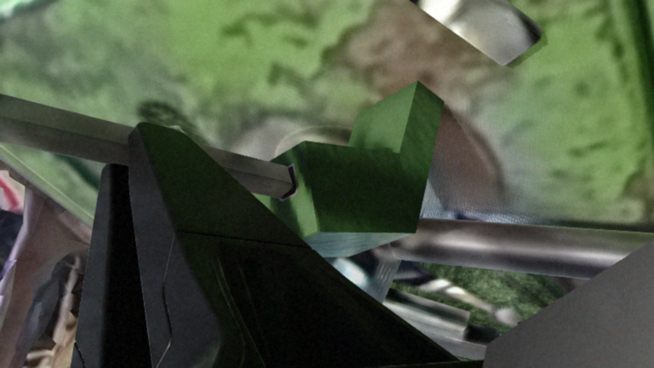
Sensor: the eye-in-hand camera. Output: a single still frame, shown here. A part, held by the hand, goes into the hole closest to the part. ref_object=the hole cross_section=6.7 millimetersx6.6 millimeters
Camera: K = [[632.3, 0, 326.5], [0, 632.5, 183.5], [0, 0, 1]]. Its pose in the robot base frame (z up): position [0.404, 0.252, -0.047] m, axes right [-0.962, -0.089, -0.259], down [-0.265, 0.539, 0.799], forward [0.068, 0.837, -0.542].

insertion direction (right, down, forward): [0.75, 0.06, 0.66]
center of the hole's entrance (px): (286, 183)
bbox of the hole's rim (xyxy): [276, 165, 296, 200]

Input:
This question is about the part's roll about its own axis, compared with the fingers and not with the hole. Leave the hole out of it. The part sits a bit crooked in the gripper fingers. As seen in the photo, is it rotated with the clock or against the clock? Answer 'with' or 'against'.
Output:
with

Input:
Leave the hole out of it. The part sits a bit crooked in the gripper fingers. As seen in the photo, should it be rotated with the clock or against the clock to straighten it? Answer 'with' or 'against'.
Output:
against
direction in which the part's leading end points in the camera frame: [0.68, 0.16, 0.71]
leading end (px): (284, 183)

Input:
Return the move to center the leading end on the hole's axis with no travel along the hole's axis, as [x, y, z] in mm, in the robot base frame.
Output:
[1.3, 1.1, -0.6]
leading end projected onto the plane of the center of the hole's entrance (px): (290, 184)
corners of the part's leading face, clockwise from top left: (273, 179), (289, 166), (295, 187), (279, 200)
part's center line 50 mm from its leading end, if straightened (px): (70, 167)

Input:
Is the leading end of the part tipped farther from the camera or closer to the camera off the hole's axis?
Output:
farther

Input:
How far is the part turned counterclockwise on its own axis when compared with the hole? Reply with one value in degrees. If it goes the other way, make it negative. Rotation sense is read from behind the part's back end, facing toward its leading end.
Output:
+14.1

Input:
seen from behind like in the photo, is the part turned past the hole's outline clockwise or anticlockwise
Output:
anticlockwise
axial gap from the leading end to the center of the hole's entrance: 1.9 mm

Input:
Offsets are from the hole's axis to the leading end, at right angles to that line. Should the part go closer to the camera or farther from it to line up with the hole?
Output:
Farther

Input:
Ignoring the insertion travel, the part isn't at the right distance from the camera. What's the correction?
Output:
Move it farther from the camera.

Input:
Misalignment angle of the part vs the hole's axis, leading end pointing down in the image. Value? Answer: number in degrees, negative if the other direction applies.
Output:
+6.3

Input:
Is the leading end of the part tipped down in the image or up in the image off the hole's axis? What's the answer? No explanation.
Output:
down
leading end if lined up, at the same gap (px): (280, 182)

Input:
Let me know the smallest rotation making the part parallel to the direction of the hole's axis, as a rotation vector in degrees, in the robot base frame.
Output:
[-5, -2, 6]

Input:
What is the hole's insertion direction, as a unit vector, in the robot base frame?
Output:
[-0.69, 0.51, -0.50]
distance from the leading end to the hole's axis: 1.8 mm
